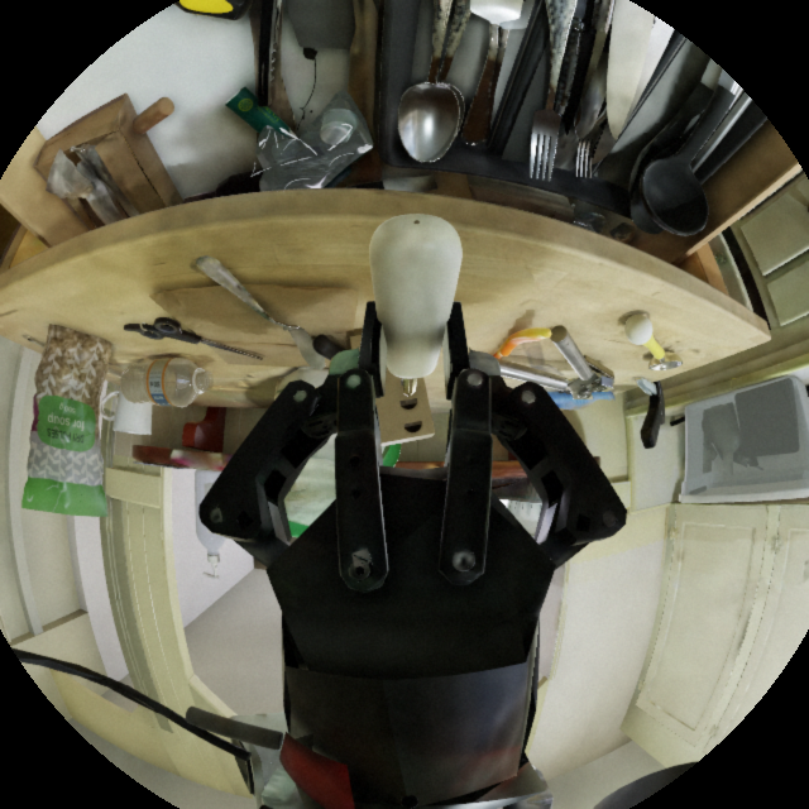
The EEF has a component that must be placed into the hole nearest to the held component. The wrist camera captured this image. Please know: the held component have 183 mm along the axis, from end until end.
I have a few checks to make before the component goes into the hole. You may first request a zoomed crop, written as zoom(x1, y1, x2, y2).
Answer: zoom(360, 330, 490, 460)
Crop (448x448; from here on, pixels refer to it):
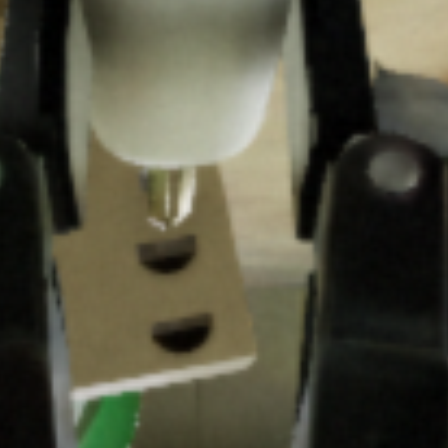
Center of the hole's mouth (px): (168, 256)
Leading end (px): (170, 226)
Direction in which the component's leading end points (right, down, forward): [0.00, 0.24, 0.97]
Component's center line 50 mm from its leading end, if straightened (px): (169, 171)
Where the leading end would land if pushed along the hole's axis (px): (170, 242)

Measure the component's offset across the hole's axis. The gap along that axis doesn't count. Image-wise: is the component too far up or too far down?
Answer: Too far up

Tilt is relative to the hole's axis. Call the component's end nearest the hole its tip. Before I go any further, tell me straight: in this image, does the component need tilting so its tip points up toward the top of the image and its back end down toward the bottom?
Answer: Yes
